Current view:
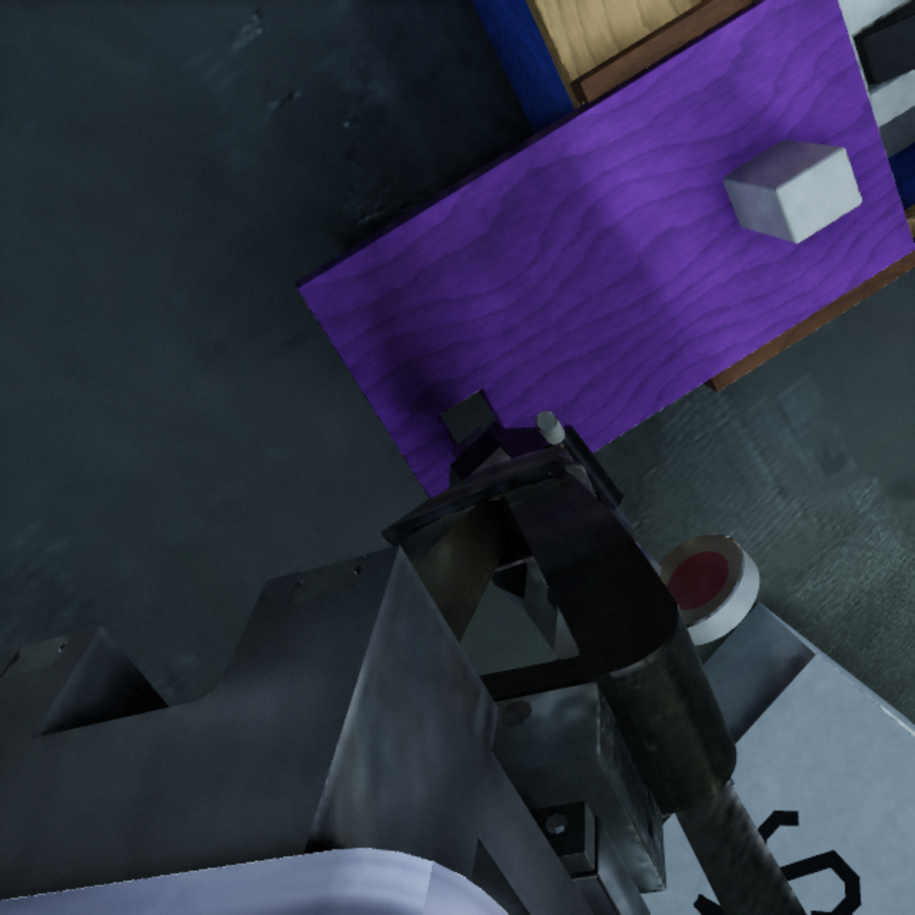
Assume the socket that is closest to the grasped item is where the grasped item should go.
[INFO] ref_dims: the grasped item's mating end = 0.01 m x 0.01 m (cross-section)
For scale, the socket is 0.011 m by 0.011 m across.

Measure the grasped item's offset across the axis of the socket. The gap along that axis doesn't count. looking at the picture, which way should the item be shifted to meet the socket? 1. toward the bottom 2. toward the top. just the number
2
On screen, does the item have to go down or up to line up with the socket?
Up
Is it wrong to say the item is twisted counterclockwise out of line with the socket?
No
